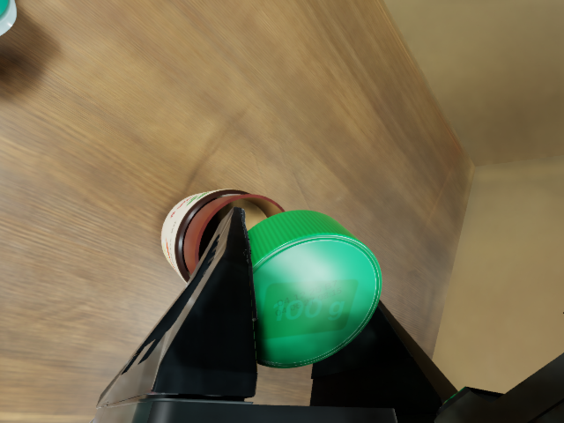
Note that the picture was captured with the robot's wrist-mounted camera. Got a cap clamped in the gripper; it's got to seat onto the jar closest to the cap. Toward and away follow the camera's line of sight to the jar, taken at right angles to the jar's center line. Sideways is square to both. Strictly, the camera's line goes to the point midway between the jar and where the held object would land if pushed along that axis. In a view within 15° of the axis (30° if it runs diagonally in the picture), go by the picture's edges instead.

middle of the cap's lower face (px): [292, 273]
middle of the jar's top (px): [252, 250]
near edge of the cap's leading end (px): [232, 247]
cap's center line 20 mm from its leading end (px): [307, 301]
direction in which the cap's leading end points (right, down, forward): [-0.28, -0.35, 0.90]
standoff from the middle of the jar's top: 18.5 mm
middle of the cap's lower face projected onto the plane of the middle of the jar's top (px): [272, 265]
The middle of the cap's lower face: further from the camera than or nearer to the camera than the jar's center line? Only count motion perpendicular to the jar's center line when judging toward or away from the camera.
further
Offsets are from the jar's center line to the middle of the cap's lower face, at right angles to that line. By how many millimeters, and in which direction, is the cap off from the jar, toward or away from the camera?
15.9 mm away from the camera
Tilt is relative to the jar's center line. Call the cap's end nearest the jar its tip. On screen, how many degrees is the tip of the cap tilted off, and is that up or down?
24°, up
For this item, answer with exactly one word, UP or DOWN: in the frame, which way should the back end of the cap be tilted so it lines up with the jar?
UP
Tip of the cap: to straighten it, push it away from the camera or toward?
Toward
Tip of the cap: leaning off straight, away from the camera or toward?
Away
